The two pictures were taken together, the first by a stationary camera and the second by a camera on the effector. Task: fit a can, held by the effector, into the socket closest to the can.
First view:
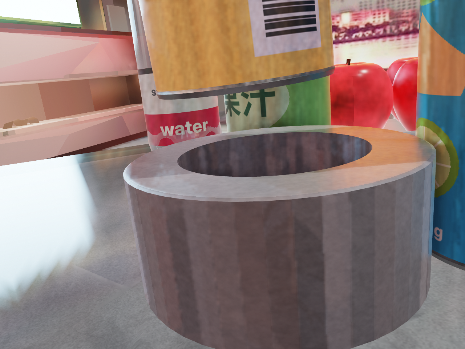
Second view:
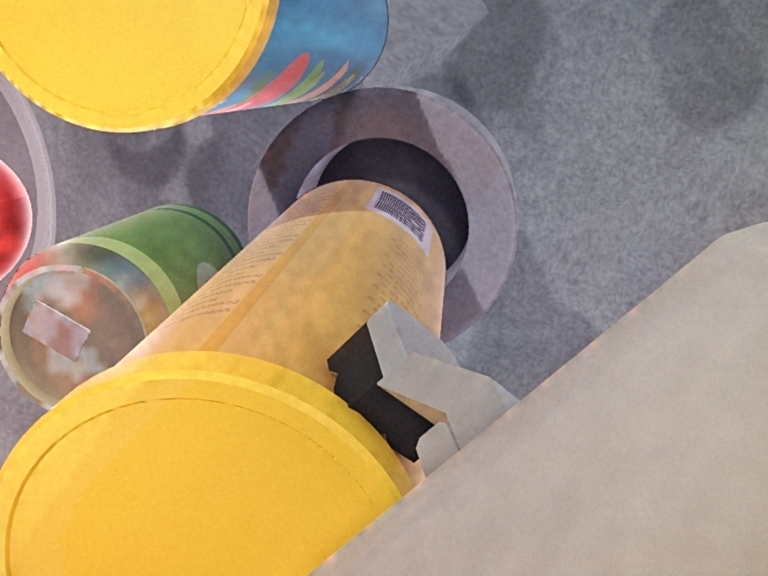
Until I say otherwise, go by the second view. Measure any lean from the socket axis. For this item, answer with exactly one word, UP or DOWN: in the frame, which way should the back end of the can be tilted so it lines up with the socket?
UP
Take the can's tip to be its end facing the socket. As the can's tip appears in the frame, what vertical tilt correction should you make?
Tip tilted down
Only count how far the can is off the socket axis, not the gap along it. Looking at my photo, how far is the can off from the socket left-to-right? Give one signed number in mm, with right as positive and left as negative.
-5.4 mm
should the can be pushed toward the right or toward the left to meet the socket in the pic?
toward the right
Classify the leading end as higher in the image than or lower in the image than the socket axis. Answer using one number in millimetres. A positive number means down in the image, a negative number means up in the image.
+11.1
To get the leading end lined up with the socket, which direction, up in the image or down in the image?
Up
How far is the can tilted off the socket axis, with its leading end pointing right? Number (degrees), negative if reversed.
-3
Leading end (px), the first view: (244,84)
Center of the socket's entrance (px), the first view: (271,149)
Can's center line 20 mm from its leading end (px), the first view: (237,29)
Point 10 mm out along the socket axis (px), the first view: (269,123)
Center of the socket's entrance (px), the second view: (379,227)
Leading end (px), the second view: (356,267)
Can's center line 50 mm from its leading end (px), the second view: (337,305)
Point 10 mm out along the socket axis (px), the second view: (376,232)
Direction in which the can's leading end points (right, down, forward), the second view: [0.09, -0.27, 0.96]
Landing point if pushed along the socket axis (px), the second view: (366,254)
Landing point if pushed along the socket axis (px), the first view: (250,146)
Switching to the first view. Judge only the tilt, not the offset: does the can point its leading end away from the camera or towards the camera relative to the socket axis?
Away
